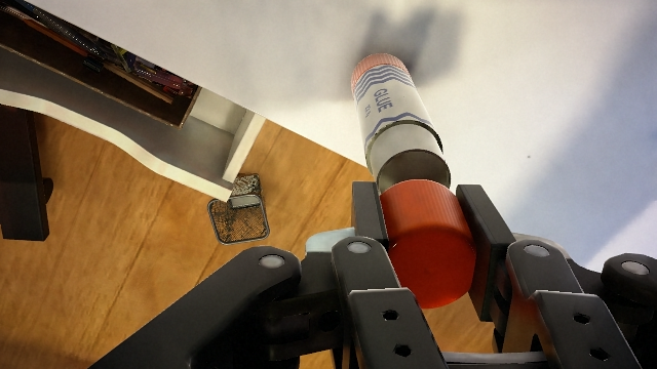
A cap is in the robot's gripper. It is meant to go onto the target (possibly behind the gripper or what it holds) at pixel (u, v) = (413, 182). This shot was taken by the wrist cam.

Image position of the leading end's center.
(414, 219)
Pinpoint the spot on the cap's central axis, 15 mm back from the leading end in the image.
(423, 249)
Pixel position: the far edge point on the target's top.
(422, 213)
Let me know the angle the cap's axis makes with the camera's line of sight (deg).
33.0
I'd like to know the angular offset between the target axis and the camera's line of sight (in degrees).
30.4
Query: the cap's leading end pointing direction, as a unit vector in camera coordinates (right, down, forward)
[-0.01, -0.47, 0.88]
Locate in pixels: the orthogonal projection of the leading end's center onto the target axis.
(422, 209)
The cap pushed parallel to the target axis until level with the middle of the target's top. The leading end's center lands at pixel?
(406, 192)
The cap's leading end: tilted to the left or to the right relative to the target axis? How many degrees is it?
0.8° right
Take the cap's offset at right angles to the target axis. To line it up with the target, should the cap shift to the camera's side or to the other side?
the camera's side
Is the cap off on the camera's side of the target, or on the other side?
the other side
